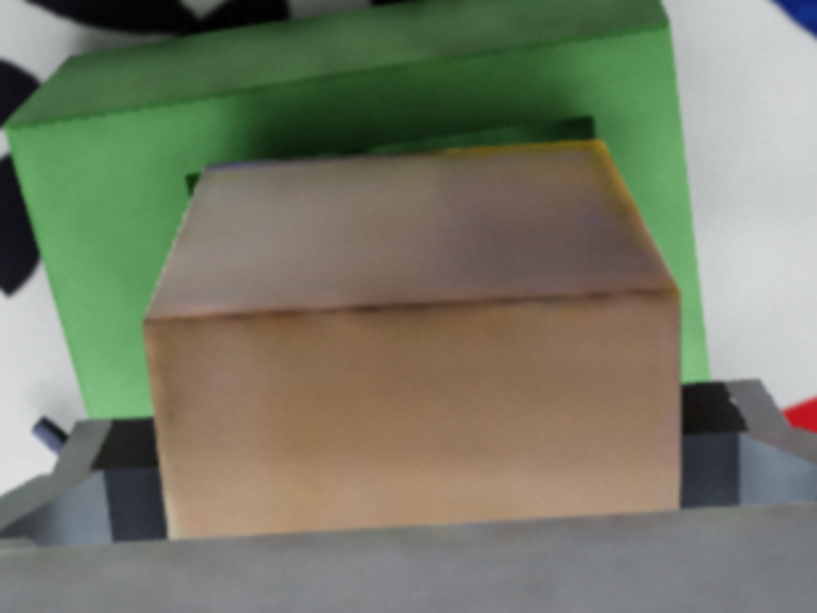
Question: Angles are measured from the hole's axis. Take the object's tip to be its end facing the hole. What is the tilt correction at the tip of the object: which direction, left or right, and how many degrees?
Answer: Right, 4°
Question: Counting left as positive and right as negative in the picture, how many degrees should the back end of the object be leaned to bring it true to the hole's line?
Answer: 4°
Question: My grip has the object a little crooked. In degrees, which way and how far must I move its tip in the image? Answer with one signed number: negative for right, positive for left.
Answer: -4°
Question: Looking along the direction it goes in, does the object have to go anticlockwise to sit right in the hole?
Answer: Yes
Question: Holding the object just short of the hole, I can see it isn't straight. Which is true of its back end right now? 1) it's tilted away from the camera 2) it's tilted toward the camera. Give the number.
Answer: 2
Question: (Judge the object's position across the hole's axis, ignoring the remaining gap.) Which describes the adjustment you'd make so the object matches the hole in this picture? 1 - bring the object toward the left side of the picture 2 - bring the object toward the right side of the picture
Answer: 2
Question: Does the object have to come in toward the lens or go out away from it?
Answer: out
